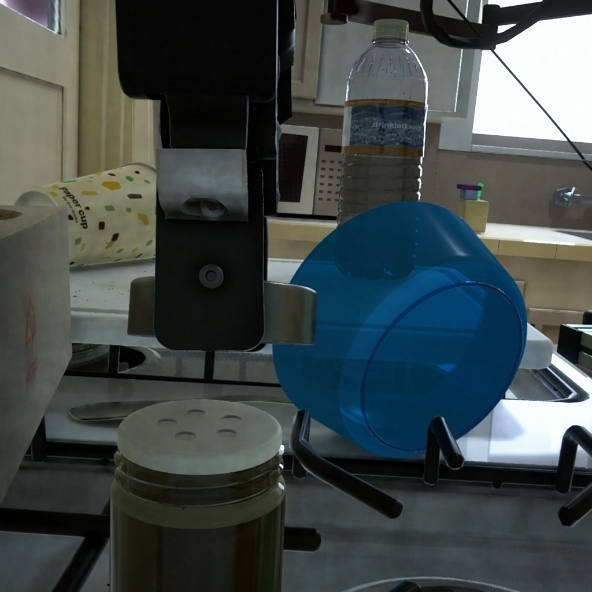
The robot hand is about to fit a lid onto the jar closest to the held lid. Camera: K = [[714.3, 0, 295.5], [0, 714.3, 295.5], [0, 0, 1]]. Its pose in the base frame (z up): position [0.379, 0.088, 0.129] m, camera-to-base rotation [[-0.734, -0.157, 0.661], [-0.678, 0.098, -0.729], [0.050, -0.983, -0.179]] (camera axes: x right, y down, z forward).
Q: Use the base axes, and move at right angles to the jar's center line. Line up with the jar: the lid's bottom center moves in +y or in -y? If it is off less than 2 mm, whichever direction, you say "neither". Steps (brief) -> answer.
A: Move right ≈ -4.5 mm, along [-0.66, -0.75, 0.00]
Move away from the camera ≈ -1.5 mm, along [0.75, -0.66, 0.00]
y: -4.5 × -0.75 + -1.5 × -0.66 = 4.4 mm
So: +y
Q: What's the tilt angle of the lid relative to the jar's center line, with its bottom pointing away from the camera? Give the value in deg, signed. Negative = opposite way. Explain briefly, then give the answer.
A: Bottom at (222, 340)
10 mm back along its center line: (224, 299)
If it were straight, that would be at (223, 299)
The difference has a component of 2.0 px away from the camera
At about 0.79 px/mm, that's 2.0 / 0.79 = 2.5 mm
Its tail end leans asin(2.5 / 10) = 14° that way, so its bottom points towards the camera
So: -14
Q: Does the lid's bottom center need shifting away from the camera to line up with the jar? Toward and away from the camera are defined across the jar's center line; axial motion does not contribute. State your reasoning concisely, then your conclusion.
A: Bottom at (222, 340), jar at (201, 424)
Gap along the axis ≈ 20.5 mm
Pushed straight on, it lands at (219, 421)
Its miss has a component of 2.2 px away from the camera
Scale that way ≈ 1.47 px/mm
Offset = 2.2 / 1.47 = 1.5 mm
So: No
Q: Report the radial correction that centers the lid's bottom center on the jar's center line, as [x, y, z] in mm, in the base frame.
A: [1.8, 4.4, 0.0]
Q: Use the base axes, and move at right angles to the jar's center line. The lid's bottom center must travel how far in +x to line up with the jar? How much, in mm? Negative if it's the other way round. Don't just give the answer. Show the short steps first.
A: Move right ≈ -4.5 mm, along [-0.66, -0.75, 0.00]
Move away from the camera ≈ -1.5 mm, along [0.75, -0.66, 0.00]
x: -4.5 × -0.66 + -1.5 × 0.75 = 1.8 mm
So: 1.8
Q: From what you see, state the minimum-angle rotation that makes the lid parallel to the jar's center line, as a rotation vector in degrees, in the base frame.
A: [-11, -10, 0]
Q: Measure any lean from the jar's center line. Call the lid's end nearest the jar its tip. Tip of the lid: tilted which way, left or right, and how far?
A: 2° to the left
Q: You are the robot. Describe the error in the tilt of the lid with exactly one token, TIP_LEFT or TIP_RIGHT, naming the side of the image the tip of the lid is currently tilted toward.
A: TIP_LEFT
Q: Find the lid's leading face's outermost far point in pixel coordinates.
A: (220, 341)
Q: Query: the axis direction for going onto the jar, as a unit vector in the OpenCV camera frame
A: [-0.05, 0.98, 0.18]
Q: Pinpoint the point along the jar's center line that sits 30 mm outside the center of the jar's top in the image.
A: (204, 302)
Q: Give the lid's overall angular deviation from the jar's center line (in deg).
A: 15
